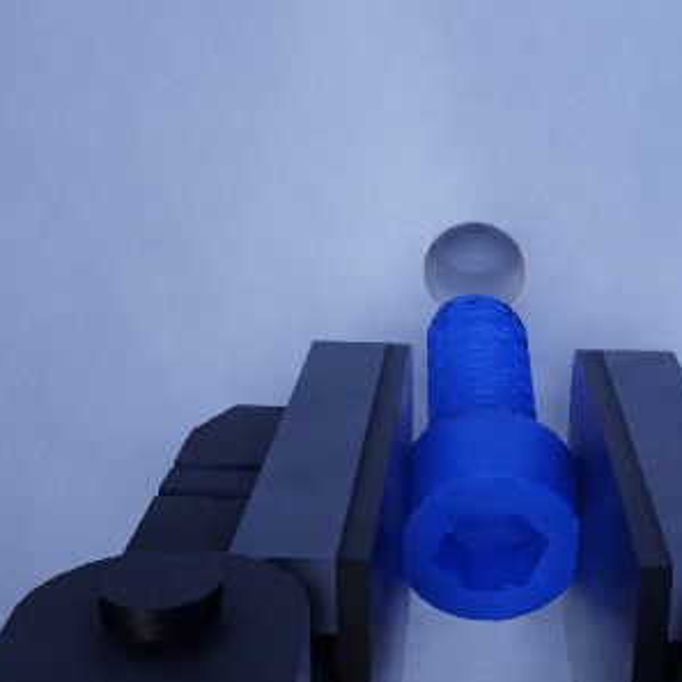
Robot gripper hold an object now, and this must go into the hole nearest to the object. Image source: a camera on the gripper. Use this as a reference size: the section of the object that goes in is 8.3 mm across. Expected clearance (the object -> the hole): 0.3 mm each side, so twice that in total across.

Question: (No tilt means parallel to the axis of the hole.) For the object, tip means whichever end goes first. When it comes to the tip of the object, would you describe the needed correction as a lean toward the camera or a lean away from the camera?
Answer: Away

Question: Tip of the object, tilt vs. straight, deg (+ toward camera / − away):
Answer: 11°

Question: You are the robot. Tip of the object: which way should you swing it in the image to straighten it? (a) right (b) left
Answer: a

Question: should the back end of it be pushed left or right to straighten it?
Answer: left

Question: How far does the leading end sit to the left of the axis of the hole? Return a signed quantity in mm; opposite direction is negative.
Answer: -0.4

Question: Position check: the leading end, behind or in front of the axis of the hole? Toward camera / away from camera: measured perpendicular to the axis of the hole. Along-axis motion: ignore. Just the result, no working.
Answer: Behind

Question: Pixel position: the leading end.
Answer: (477, 336)

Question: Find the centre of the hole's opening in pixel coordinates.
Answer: (474, 272)

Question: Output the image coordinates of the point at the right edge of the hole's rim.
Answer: (524, 273)

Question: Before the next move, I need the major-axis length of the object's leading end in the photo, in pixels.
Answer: 99

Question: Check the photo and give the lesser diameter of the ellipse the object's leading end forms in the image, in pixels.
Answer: 84

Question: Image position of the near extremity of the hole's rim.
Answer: (475, 223)

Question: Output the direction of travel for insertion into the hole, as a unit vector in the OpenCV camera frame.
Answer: [-0.05, -0.41, 0.91]

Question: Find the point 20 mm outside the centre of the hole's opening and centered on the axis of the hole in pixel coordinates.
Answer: (472, 350)

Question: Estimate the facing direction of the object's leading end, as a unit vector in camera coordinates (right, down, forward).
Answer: [-0.09, -0.58, 0.81]

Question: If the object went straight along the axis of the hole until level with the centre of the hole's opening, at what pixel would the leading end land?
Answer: (478, 294)

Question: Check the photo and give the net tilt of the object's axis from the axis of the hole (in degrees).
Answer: 11
